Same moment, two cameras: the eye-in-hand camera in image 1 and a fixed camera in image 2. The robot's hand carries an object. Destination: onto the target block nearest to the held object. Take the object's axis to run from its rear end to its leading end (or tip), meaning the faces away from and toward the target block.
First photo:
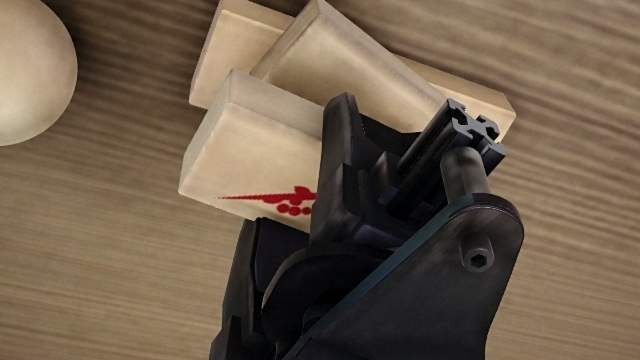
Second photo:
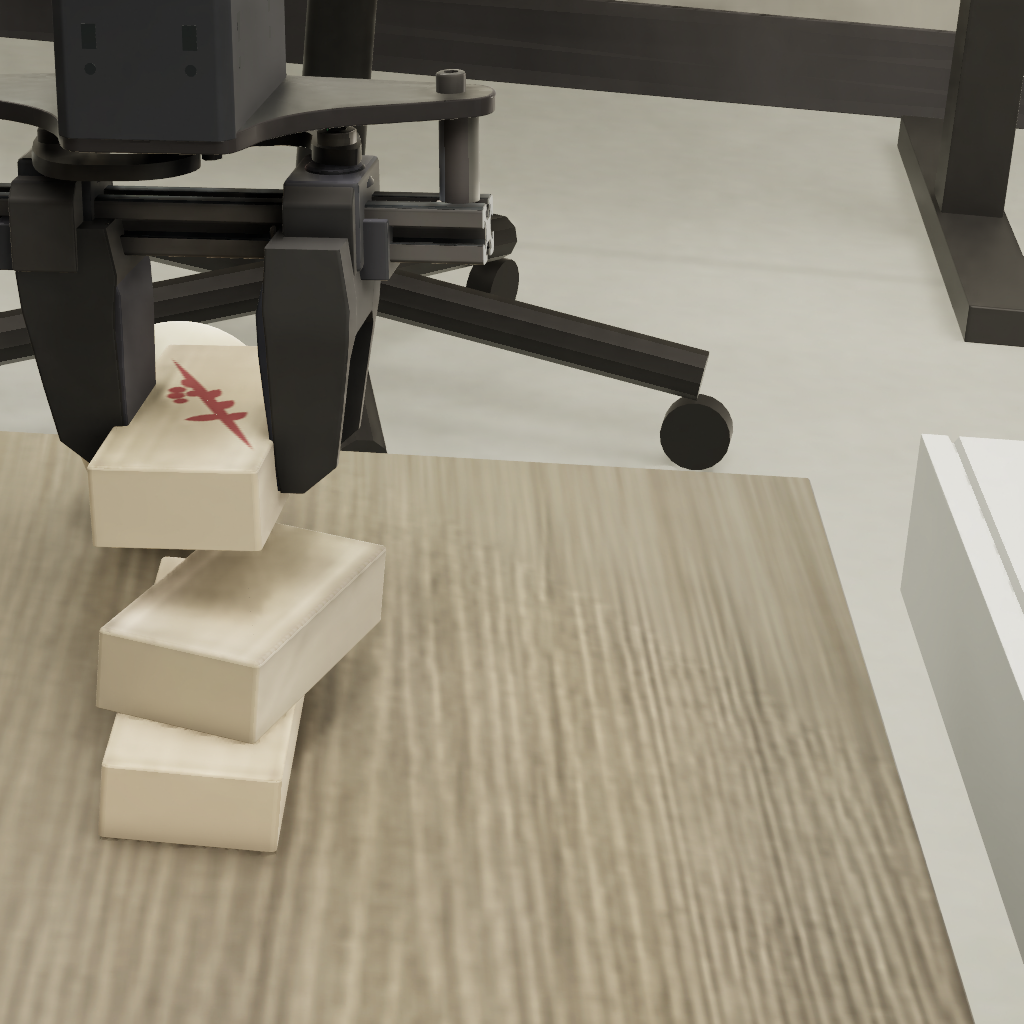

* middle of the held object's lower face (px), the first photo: [319, 159]
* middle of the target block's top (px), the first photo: [370, 122]
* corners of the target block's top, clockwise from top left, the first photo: [319, 12], [487, 144], [412, 214], [245, 99]
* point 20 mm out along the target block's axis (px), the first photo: [380, 162]
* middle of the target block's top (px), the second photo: [247, 584]
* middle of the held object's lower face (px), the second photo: [214, 482]
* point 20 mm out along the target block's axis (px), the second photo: [255, 477]
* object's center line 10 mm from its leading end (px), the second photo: [211, 428]
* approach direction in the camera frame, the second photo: [-0.09, 0.93, 0.36]
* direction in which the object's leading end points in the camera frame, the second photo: [0.03, 0.93, 0.38]
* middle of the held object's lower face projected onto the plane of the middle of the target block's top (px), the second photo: [209, 553]
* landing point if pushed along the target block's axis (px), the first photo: [315, 132]

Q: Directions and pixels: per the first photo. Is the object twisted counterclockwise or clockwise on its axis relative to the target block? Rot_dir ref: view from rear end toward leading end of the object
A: counterclockwise

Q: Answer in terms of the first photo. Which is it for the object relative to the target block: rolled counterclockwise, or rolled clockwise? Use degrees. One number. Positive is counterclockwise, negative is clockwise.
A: +11

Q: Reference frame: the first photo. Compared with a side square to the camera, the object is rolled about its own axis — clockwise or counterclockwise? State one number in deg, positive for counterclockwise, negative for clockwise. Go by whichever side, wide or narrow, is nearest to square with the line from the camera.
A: -32

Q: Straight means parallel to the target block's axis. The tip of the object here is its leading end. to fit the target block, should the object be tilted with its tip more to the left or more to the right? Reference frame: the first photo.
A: left

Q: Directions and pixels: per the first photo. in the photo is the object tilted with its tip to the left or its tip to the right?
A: right

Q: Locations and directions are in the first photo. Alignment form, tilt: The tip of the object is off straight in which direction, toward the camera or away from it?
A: The tip is off straight by 6° toward the camera.

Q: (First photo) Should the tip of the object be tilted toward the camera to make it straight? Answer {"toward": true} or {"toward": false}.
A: {"toward": false}

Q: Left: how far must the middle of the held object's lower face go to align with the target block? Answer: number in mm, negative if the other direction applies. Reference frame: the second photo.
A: -7.0

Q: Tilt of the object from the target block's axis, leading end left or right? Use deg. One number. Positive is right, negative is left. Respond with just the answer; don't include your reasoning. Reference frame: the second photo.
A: +7
